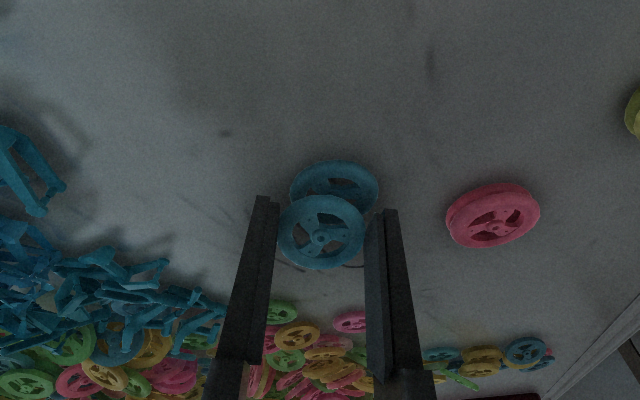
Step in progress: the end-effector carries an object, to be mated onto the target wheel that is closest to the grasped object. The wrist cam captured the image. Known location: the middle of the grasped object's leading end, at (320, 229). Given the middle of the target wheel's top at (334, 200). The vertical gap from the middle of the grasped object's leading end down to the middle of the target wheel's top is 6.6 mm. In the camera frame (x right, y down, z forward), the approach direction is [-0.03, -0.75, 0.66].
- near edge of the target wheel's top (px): (333, 167)
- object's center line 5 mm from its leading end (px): (320, 239)
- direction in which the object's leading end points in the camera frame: [-0.03, -0.53, 0.85]
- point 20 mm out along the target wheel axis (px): (339, 250)
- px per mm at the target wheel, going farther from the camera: 1.9
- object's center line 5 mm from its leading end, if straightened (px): (320, 241)
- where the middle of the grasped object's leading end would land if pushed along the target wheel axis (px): (319, 214)
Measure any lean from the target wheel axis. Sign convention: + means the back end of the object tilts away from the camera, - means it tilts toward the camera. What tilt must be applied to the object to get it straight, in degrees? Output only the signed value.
+16
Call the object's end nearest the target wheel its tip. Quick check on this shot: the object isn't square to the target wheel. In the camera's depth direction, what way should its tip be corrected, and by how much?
Toward the camera, 16°
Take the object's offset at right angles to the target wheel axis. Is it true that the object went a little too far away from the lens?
Yes
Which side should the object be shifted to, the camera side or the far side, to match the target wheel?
The camera side, 7 mm.
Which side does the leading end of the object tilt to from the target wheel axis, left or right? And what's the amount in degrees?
left, 1°
